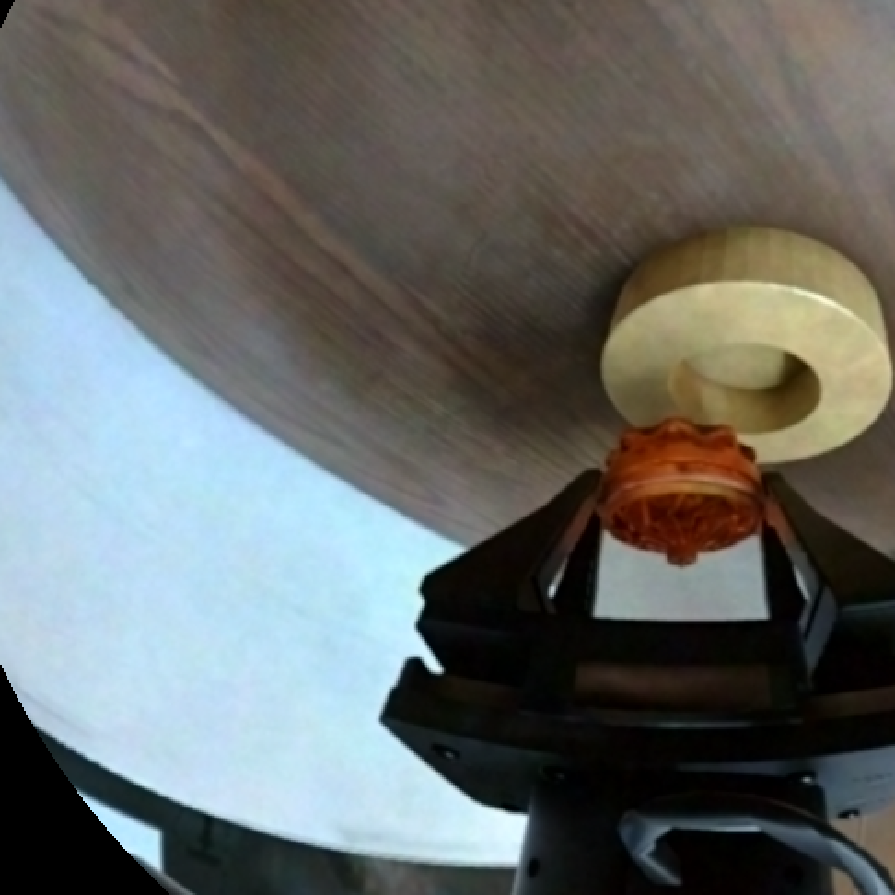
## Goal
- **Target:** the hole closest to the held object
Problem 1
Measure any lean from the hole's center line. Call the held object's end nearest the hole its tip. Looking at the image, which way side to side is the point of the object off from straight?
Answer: Left
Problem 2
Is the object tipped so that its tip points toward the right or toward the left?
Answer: Its tip points toward the left.
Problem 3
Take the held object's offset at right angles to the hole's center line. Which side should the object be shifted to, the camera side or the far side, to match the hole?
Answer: The camera side, 5.8 mm.
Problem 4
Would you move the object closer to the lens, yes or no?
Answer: Yes
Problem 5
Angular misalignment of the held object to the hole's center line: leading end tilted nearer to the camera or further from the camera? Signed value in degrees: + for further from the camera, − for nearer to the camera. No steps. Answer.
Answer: 4.2
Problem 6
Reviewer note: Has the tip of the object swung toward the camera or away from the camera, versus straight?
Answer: The tip has swung 4.2° away from the camera.
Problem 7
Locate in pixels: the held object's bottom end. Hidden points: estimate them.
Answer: (681, 461)
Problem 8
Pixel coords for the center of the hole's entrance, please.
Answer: (745, 393)
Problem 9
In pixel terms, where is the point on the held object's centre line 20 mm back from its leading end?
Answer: (681, 515)
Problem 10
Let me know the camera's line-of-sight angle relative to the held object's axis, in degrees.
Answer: 57.6
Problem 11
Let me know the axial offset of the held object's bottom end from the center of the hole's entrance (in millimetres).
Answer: 26.2
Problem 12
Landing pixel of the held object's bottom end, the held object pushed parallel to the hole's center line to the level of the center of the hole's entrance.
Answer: (690, 397)
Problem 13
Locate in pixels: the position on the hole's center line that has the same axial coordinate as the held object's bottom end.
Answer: (740, 459)
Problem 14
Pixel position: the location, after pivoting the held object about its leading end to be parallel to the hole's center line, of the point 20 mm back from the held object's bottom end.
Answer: (672, 516)
